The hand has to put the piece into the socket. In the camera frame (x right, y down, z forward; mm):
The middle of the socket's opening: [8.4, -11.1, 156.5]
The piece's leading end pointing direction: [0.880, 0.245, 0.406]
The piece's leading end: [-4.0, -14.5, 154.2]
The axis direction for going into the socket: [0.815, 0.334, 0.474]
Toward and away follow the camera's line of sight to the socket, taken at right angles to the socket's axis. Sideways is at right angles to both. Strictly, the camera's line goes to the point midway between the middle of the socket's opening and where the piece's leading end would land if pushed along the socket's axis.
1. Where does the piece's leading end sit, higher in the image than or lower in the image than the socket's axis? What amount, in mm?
2.0 mm lower
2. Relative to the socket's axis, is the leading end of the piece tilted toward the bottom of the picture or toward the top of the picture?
up
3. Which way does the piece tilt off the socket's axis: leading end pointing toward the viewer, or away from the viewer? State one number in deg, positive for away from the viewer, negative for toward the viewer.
-4
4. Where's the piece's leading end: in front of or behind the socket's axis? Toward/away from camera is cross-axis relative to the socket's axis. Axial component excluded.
behind
